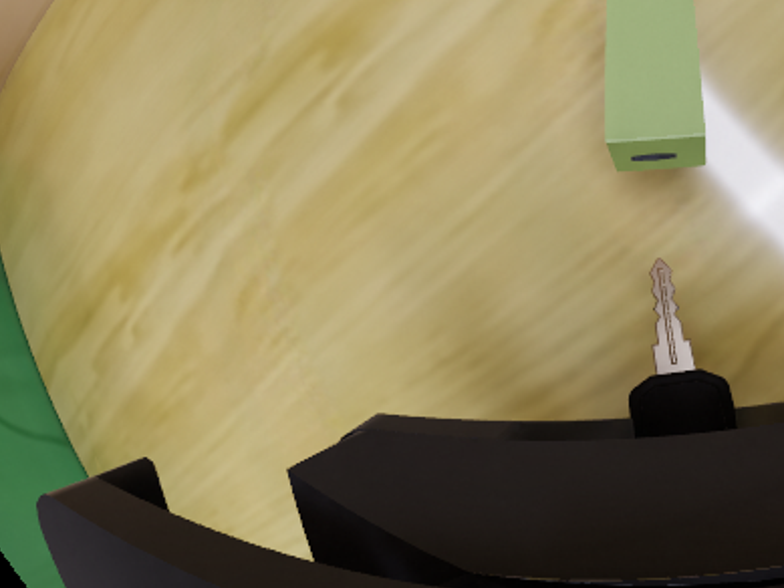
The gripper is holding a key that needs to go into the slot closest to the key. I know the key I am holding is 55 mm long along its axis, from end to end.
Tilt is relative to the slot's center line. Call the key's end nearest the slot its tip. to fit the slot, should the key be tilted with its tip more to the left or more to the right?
right
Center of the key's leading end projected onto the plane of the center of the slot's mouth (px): (653, 160)
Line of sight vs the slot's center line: 66°
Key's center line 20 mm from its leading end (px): (672, 351)
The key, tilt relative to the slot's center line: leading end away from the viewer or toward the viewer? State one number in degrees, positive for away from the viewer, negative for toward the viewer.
-2
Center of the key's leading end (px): (658, 258)
